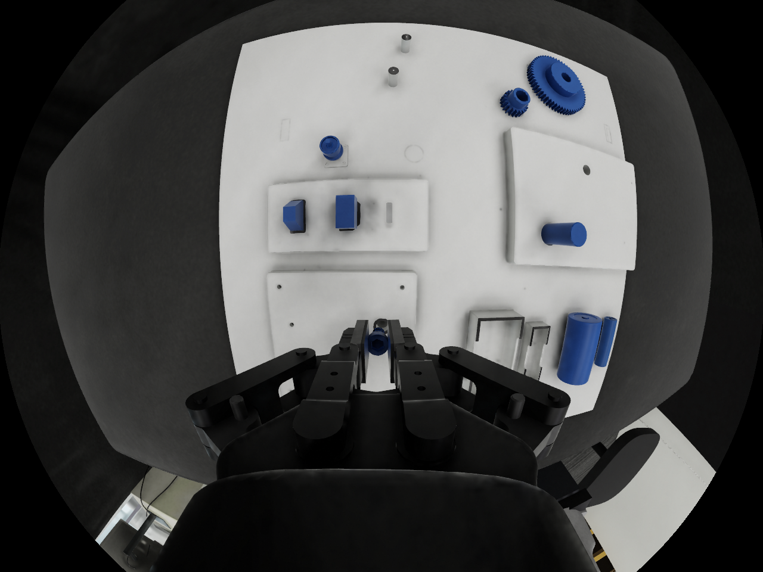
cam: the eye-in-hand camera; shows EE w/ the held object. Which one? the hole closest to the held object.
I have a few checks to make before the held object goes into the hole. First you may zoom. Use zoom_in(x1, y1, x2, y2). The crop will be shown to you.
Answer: zoom_in(320, 280, 420, 380)
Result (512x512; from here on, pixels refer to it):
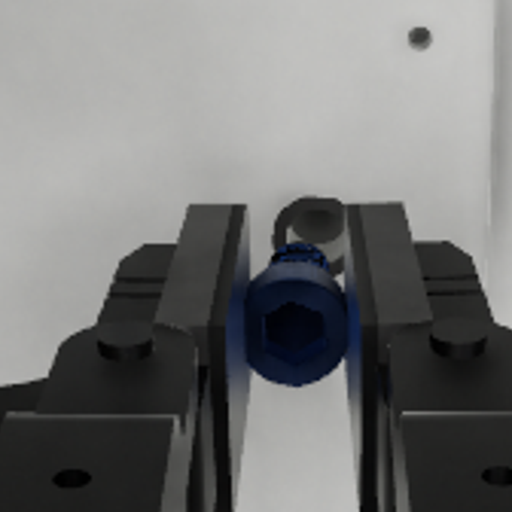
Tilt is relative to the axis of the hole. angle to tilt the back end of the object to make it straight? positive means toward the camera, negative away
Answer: -6.2°
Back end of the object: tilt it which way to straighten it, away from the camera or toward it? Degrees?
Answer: Away from the camera, 6.2°
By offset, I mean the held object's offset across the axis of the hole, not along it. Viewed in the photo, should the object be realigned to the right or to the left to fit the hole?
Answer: Right
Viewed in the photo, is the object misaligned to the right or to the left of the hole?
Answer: Left
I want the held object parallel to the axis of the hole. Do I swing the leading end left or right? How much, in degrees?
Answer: Right, 0.5°
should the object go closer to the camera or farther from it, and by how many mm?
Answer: farther from the camera, 0.8 mm
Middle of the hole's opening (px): (317, 238)
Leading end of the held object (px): (298, 270)
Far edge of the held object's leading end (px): (296, 301)
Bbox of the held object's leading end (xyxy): [266, 240, 330, 301]
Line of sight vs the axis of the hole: 19.2°
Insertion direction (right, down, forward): [0.01, -0.18, 0.98]
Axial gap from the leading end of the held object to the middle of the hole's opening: 15.5 mm
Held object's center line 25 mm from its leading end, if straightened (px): (292, 348)
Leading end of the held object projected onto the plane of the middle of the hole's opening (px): (301, 232)
